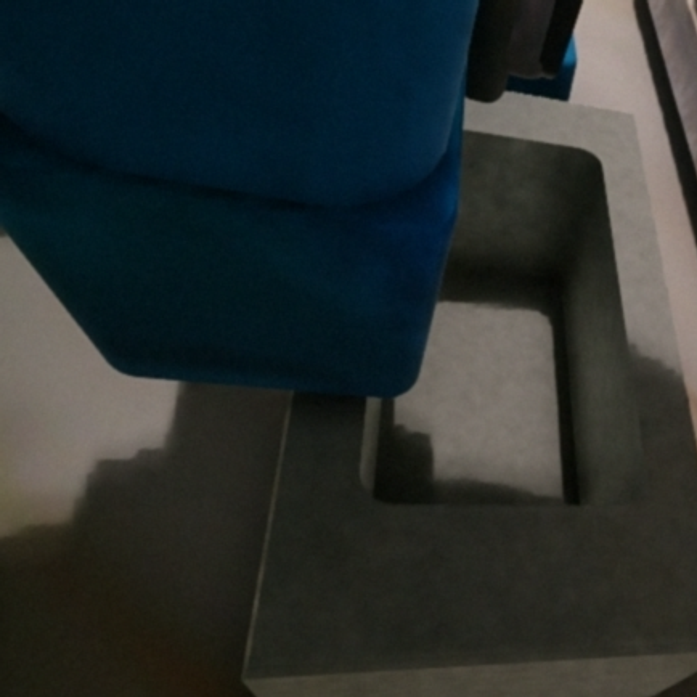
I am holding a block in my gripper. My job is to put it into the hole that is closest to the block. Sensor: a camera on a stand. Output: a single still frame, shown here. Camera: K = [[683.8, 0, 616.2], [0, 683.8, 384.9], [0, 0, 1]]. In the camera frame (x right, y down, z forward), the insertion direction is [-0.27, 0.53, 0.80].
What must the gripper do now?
Swing the block's top 4° left and 14° farther from the camera, pivoting on its bottom. Move the block 0.0266 m right and 0.0118 m closer to the camera. Then slide it straight in.

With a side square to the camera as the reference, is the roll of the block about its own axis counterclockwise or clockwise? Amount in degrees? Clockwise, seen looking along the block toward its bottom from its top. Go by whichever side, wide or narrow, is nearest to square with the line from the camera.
clockwise, 10°

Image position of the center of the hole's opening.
(506, 286)

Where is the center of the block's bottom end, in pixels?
(303, 151)

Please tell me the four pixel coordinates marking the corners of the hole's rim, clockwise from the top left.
(394, 118), (600, 151), (651, 505), (356, 503)

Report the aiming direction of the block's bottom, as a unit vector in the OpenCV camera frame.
[-0.35, 0.32, 0.88]

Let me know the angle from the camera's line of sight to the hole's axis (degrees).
41°

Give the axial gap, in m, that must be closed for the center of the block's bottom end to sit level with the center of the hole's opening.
0.0095 m

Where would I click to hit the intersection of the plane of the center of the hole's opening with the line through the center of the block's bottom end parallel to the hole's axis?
(310, 206)
